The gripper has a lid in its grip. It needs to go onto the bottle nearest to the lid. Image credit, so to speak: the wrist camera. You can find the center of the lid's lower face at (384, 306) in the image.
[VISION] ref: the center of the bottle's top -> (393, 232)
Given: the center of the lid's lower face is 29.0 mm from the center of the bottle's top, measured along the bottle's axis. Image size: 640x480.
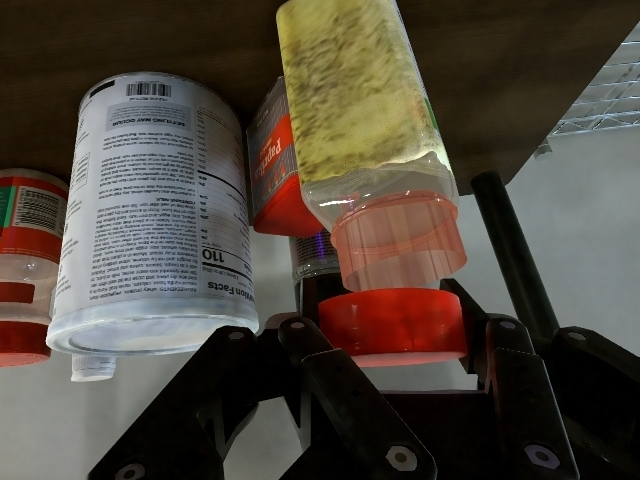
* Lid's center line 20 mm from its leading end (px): (390, 360)
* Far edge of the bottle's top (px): (396, 252)
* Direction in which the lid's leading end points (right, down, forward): [-0.04, -0.92, 0.38]
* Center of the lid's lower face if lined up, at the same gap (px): (410, 300)
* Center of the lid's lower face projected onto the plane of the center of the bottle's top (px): (370, 238)

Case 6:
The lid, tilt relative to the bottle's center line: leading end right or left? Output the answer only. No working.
Right

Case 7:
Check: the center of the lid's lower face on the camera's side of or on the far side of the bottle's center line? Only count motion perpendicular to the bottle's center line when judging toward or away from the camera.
Far side
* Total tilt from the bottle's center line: 6.1°
